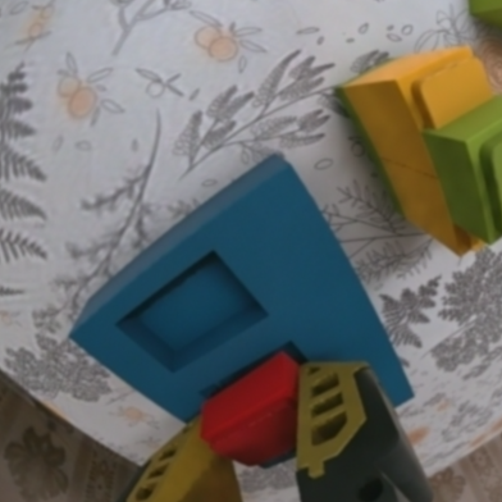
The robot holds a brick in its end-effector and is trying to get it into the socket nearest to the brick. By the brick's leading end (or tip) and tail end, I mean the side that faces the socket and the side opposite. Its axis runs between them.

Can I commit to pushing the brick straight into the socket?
Not yet. Swing the brick's tail end 4° right, pivoting on its leading end. Twist it 8° clockwise, as seen from its tail end. Then push it straight in.
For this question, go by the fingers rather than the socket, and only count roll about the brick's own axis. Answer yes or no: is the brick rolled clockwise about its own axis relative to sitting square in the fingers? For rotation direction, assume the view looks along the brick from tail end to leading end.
No
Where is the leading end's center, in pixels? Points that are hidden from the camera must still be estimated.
(263, 397)
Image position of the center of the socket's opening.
(262, 387)
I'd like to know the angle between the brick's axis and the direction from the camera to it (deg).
50°
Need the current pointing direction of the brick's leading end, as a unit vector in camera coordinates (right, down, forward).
[-0.02, -0.52, 0.85]
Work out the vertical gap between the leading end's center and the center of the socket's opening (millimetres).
5.4 mm
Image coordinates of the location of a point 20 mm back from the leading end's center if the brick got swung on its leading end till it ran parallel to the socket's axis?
(269, 433)
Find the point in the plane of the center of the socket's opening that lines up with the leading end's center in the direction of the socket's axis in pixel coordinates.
(262, 388)
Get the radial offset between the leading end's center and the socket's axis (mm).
0.5 mm
